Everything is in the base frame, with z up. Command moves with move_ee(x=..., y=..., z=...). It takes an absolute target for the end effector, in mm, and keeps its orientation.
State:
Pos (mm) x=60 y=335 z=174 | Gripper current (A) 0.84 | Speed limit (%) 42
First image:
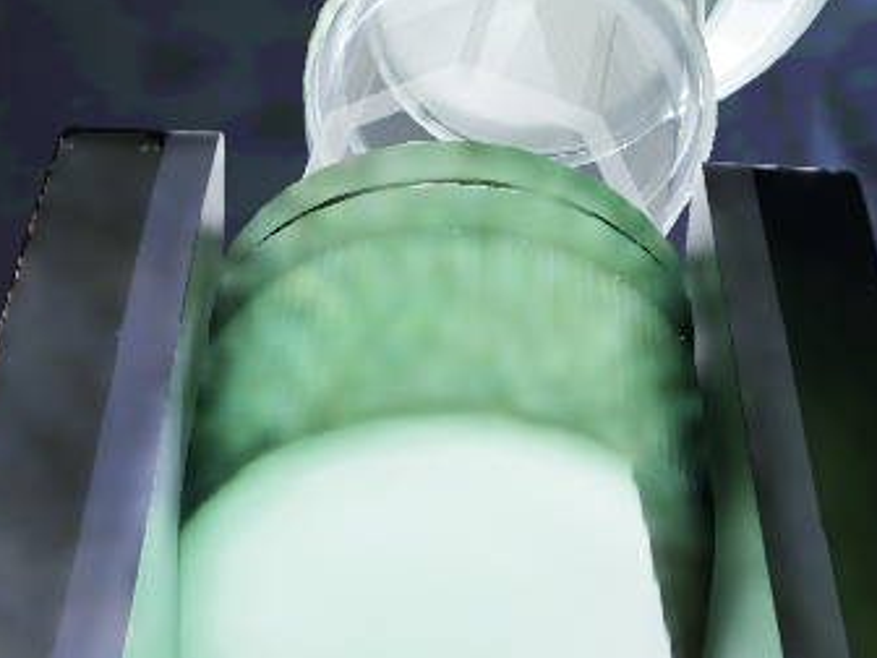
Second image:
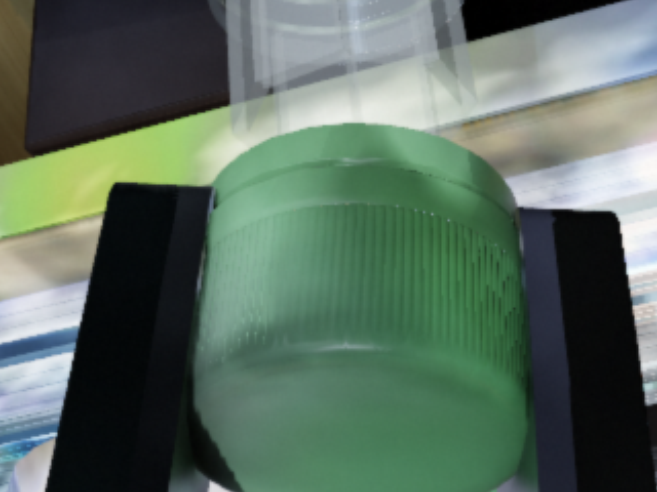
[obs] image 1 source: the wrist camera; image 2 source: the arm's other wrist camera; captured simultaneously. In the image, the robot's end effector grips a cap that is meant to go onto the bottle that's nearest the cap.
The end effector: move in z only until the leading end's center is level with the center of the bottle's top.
move_ee(x=60, y=335, z=164)
